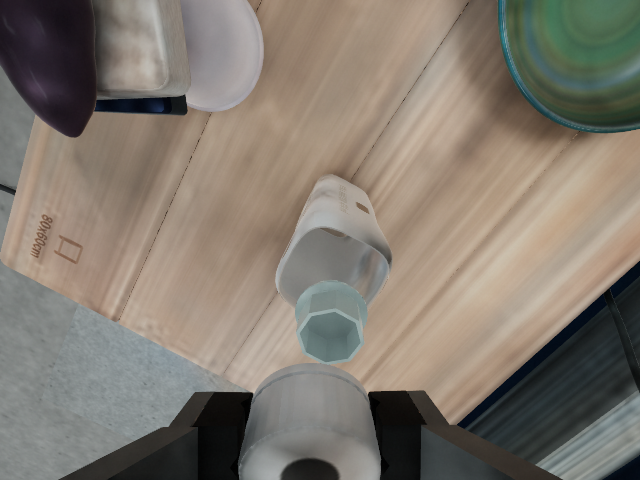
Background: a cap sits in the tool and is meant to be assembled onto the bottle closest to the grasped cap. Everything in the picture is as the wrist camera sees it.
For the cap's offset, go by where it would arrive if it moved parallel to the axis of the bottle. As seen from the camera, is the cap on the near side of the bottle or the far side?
near
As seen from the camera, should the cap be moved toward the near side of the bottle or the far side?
far
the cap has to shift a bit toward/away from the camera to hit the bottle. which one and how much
away, 3.5 mm
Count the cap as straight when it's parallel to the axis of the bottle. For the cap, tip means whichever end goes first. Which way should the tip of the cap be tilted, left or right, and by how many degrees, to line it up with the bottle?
Right, 4 degrees
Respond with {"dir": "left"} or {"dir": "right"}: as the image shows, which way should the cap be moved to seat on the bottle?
{"dir": "right"}
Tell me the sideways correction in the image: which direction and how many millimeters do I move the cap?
Right, 4.6 mm
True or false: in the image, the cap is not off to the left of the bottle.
False
